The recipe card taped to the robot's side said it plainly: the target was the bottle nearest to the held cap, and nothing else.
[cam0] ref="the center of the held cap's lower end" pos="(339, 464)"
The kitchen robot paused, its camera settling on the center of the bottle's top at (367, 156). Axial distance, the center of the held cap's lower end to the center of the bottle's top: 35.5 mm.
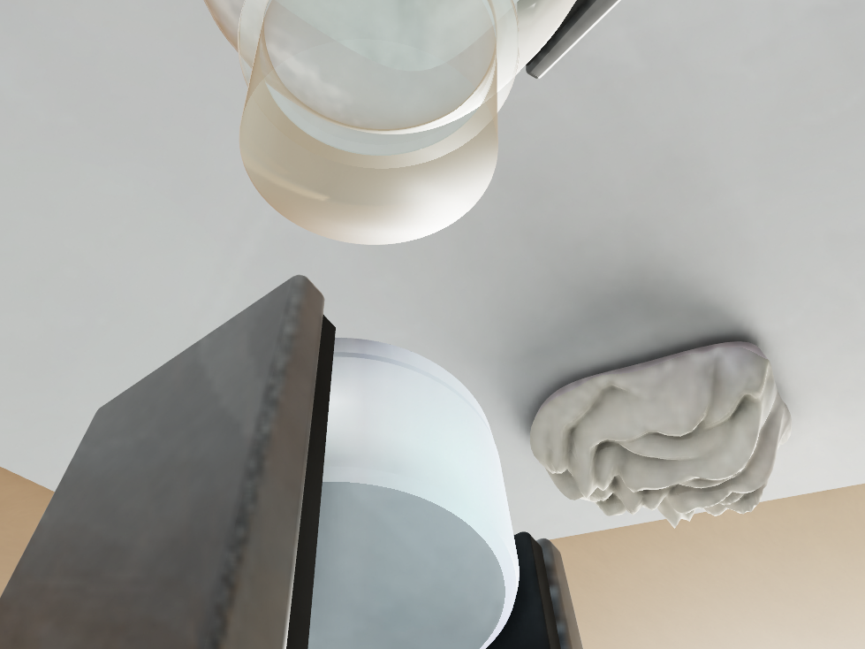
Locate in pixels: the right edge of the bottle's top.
(496, 168)
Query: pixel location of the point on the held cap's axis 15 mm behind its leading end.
(337, 560)
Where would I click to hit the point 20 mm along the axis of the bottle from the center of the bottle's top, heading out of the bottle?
(355, 276)
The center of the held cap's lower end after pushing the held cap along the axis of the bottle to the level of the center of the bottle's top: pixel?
(361, 247)
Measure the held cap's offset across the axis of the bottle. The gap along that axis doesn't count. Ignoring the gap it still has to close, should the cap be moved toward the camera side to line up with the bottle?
Yes
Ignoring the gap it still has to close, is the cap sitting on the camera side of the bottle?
No
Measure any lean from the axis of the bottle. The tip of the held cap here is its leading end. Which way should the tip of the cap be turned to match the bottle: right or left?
Right
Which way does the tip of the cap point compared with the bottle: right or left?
Left
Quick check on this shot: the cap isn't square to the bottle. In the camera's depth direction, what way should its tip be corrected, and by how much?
Toward the camera, 20°
